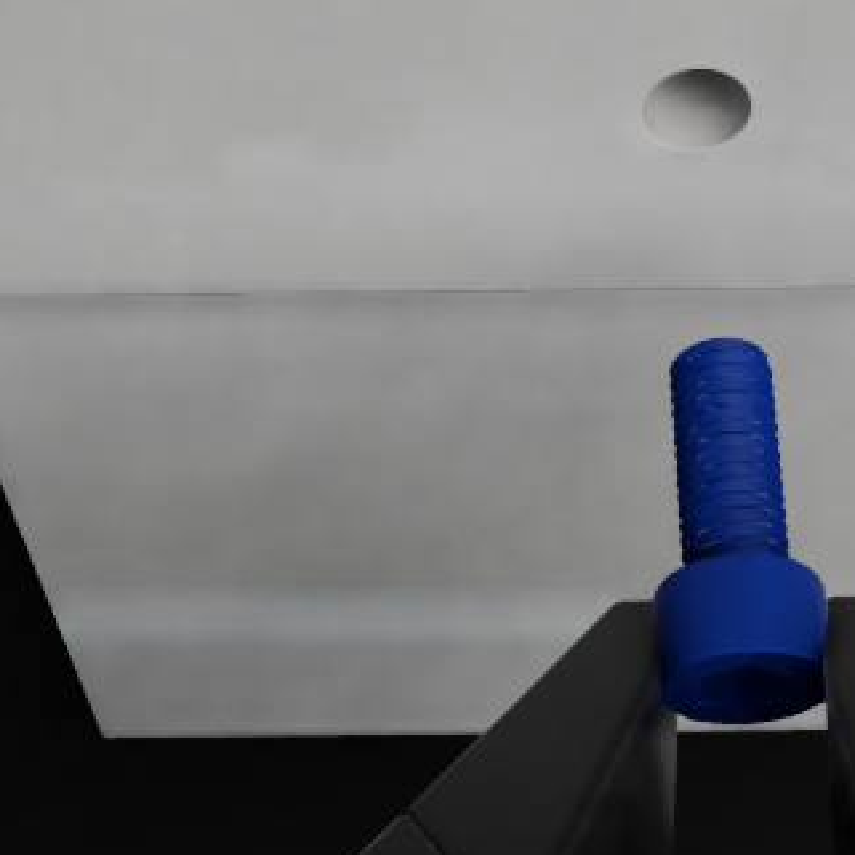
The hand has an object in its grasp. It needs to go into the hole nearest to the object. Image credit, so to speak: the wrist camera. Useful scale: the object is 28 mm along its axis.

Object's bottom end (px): (720, 367)
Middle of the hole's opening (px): (696, 111)
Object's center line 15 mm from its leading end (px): (733, 531)
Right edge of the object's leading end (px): (772, 362)
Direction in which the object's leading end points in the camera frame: [-0.02, -0.85, 0.52]
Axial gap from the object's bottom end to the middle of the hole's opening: 23.7 mm
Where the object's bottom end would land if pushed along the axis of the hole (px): (701, 156)
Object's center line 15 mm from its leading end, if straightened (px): (733, 522)
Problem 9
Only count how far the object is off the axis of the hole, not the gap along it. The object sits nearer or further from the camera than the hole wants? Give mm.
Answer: Further, 5.3 mm.
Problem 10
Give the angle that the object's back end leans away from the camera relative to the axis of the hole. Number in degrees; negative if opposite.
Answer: 4.5
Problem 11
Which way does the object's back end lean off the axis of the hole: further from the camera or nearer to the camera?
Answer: Further
